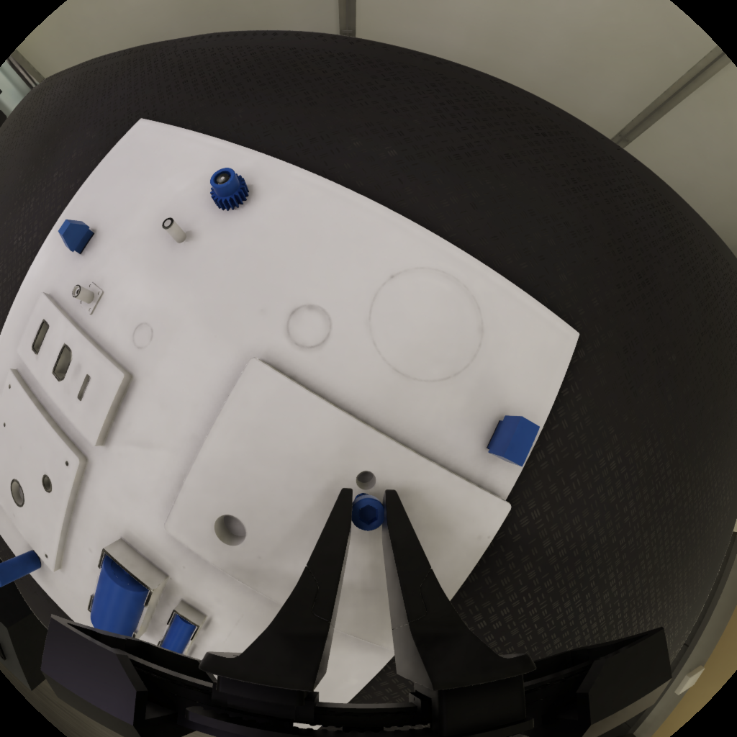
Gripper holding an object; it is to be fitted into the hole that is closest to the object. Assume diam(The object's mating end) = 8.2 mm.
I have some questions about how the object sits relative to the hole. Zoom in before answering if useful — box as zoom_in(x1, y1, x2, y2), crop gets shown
zoom_in(320, 440, 420, 540)
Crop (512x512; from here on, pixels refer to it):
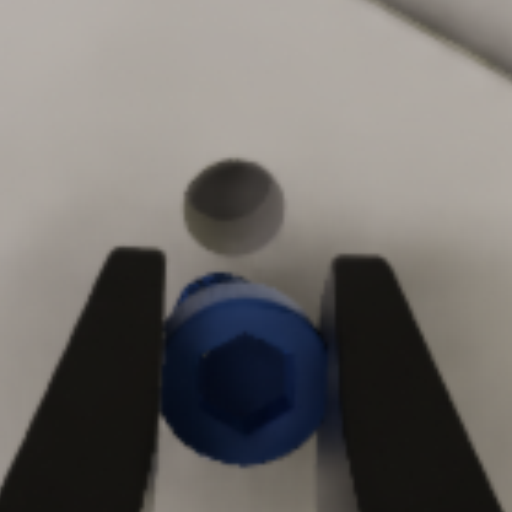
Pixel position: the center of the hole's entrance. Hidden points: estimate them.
[234, 208]
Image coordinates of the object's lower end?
[219, 316]
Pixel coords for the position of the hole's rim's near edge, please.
[224, 161]
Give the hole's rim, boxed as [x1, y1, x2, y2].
[184, 160, 284, 255]
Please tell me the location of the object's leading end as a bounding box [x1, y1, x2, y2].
[172, 271, 266, 362]
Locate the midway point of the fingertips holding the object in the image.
[234, 279]
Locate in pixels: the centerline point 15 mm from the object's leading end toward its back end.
[232, 349]
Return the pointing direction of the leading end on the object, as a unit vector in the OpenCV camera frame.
[-0.08, 0.23, 0.97]
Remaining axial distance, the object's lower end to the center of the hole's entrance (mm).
Can't tell exactly when looking along the axis: roughly 0 to 10 mm. A side view would settle it.
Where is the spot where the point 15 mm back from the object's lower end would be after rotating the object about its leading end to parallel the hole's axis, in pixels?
[228, 370]
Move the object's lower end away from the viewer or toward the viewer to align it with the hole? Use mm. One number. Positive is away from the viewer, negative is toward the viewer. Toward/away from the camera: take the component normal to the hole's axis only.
-8.1
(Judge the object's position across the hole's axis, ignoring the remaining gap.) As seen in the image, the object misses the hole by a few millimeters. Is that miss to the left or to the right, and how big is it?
To the left, 3.2 mm
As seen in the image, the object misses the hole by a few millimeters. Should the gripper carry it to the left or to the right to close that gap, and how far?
To the right, 3.2 mm
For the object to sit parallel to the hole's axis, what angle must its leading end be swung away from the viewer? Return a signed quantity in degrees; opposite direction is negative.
-6
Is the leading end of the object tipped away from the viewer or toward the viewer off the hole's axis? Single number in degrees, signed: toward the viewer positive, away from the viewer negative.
-6
